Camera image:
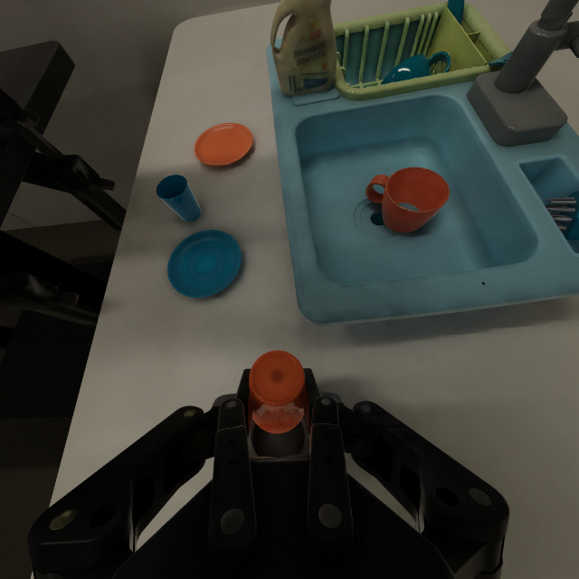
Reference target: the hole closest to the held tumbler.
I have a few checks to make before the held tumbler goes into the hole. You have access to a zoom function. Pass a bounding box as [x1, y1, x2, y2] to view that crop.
[170, 330, 350, 510]
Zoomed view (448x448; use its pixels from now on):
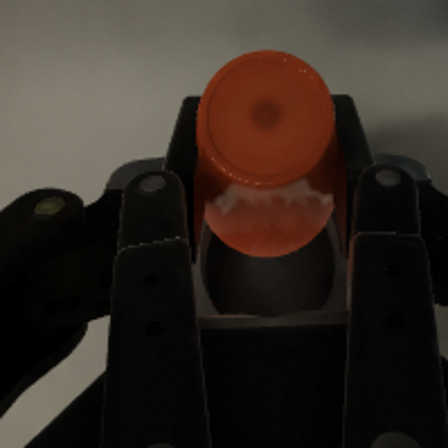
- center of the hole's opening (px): (270, 250)
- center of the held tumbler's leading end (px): (268, 175)
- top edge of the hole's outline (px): (271, 176)
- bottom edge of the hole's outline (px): (267, 337)
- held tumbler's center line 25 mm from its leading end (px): (267, 150)
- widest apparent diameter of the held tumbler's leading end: 153 px
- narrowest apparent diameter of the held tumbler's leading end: 142 px
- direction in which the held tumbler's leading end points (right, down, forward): [-0.03, 0.63, 0.78]
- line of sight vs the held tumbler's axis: 14 degrees
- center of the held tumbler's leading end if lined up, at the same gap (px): (269, 235)
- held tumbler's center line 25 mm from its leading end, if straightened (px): (267, 146)
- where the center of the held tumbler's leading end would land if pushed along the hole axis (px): (268, 194)
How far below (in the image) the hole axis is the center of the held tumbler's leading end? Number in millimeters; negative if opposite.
-15.4
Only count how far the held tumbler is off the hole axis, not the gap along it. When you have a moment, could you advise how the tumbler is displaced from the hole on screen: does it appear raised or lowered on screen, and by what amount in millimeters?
Raised, 15.4 mm
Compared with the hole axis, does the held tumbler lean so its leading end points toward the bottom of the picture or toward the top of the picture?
up
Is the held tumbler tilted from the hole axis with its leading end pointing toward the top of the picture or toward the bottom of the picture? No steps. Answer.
up
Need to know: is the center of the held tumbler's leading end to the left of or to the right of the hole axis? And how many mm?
0.9 mm left
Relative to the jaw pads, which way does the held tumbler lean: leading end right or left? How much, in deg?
1 degree right
